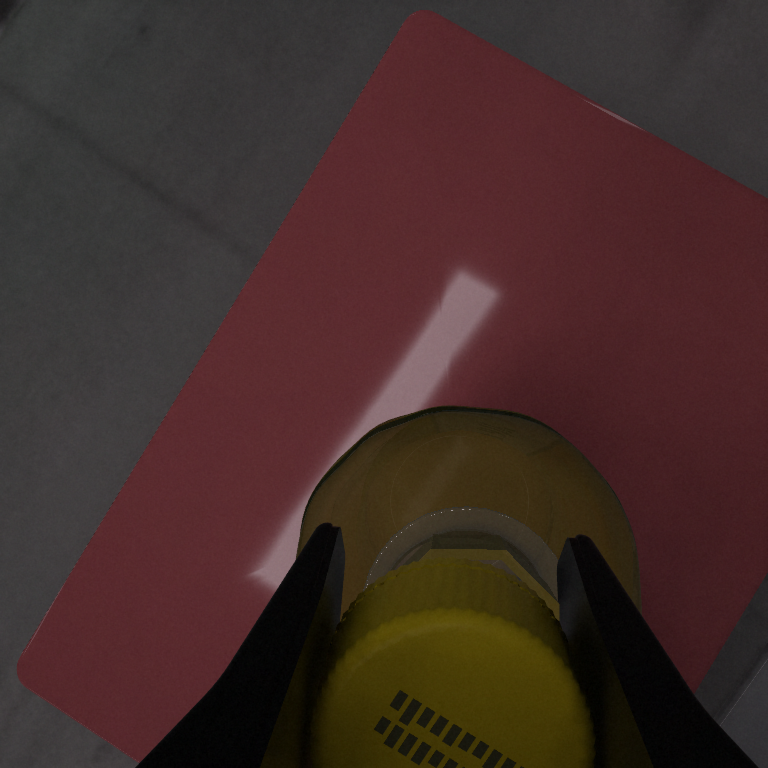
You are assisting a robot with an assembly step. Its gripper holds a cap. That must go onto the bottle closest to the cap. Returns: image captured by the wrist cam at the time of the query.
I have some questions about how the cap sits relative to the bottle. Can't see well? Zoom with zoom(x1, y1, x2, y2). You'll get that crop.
zoom(240, 348, 660, 768)
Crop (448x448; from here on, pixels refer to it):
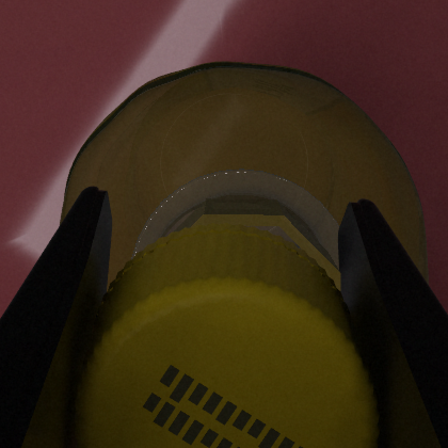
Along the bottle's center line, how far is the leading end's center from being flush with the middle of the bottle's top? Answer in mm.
Can't tell exactly from nearly end-on: about 0 to 12 mm. A look from the side would help.
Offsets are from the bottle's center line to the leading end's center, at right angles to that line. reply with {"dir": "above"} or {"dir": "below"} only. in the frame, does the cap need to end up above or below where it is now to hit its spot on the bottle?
{"dir": "above"}
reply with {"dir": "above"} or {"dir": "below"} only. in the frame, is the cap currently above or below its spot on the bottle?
{"dir": "below"}
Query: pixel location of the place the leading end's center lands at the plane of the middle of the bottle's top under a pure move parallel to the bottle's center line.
[223, 336]
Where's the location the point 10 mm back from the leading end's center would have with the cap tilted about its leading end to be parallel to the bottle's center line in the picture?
[222, 375]
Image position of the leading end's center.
[223, 350]
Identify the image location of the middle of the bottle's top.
[243, 311]
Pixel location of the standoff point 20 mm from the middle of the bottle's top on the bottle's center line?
[246, 356]
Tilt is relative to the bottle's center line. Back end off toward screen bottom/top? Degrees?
Toward screen bottom, 8.2°
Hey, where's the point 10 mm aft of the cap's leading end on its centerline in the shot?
[224, 388]
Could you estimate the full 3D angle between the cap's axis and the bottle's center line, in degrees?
8.2
